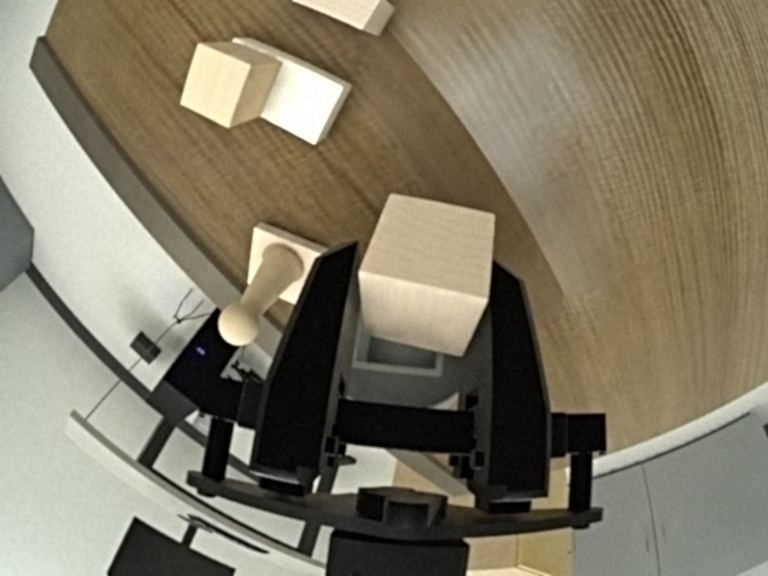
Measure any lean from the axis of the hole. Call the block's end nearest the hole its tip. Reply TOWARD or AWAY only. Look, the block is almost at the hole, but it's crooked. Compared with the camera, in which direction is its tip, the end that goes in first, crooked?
TOWARD
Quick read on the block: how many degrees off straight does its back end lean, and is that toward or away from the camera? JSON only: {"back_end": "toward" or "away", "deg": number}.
{"back_end": "away", "deg": 8.2}
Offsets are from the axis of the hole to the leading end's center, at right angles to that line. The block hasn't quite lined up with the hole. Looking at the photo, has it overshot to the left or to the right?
It has overshot to the right.
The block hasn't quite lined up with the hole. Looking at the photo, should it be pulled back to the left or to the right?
It should be pulled back to the left.
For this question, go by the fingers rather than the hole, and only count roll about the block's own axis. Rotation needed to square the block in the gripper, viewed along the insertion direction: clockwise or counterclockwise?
Counterclockwise
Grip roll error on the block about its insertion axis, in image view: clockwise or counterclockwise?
clockwise
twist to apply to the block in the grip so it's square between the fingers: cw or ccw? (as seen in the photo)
ccw
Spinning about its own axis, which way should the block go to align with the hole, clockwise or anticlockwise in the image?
It should go anticlockwise.
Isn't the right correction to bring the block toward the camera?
No
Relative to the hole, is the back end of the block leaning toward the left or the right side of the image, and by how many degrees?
Toward the right side, 10.3 degrees
